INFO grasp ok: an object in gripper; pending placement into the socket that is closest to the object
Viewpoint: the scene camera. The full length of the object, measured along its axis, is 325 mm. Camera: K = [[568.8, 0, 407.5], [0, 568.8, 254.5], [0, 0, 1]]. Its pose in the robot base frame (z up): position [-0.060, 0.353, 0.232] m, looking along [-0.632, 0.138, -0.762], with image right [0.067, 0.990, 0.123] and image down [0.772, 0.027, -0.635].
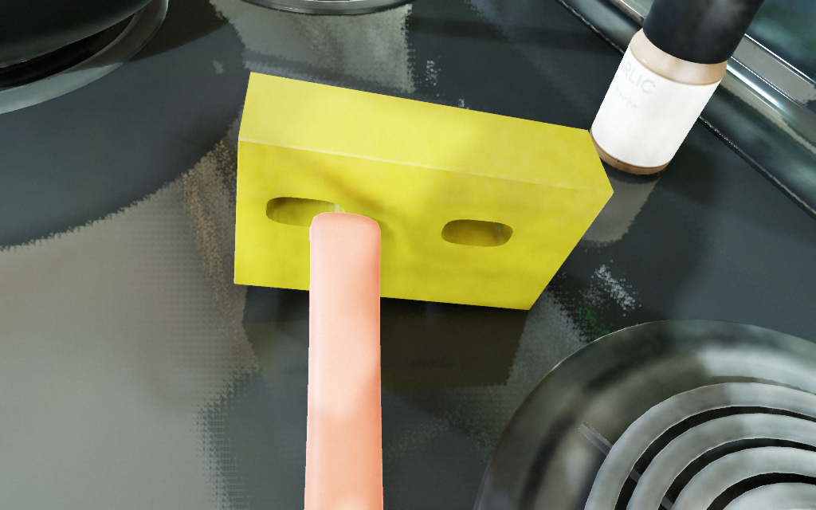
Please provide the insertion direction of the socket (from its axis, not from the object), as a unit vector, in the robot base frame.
[-1.00, 0.00, 0.00]
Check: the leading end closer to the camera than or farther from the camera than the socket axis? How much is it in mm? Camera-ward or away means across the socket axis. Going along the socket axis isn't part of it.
closer, 5 mm
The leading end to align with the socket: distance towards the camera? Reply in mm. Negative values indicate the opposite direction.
-5
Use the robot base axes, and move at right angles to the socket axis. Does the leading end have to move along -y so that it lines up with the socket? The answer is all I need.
yes
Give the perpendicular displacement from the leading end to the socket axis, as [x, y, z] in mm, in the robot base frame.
[0.0, -11.9, -4.4]
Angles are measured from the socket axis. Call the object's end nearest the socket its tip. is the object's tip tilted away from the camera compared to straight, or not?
yes
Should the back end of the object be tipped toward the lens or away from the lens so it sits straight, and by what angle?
Away from the lens, 3.3°
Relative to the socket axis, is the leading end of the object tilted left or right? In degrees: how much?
right, 0.4 degrees
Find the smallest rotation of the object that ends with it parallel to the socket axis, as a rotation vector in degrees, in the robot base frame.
[0, 3, 0]
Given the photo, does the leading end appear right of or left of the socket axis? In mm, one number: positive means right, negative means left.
12
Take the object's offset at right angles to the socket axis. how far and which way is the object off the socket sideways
12 mm right
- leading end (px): [345, 217]
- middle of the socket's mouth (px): [305, 212]
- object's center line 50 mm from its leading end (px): [344, 366]
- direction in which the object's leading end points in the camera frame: [-0.07, -0.73, 0.68]
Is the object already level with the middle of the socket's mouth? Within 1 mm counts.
no
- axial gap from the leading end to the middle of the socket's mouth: 6 mm
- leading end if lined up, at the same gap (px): [304, 226]
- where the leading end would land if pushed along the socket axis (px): [345, 204]
